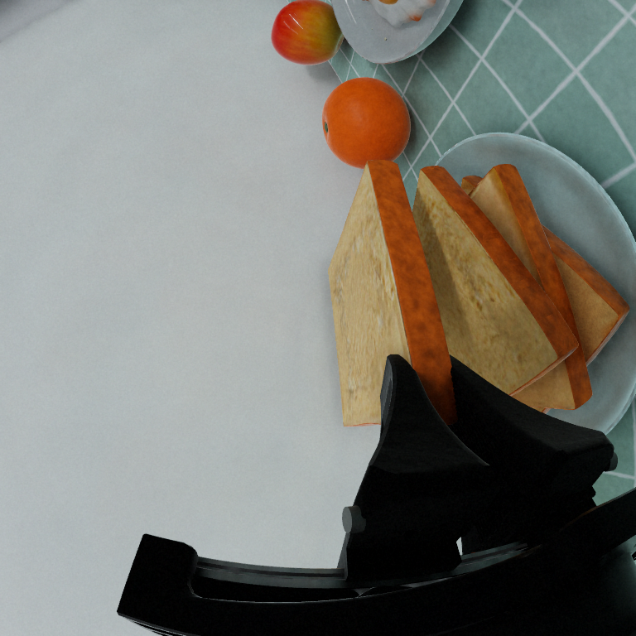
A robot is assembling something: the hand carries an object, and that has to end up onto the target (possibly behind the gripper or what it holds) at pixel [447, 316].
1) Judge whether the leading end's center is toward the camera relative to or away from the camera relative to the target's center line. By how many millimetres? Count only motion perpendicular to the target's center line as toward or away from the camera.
away, 4 mm
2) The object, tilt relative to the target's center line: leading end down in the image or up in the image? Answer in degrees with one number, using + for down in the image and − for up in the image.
13.9
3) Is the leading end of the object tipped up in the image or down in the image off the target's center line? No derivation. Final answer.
down
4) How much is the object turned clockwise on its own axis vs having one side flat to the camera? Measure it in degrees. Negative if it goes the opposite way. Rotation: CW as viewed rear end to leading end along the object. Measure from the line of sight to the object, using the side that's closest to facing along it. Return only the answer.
-18.3
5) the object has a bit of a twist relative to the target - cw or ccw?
cw
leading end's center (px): (383, 315)
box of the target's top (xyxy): [387, 168, 567, 432]
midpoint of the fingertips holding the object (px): (416, 374)
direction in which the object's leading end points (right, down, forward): [0.99, -0.04, 0.16]
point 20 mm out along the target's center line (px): (416, 327)
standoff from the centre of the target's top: 35 mm
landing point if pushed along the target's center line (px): (437, 298)
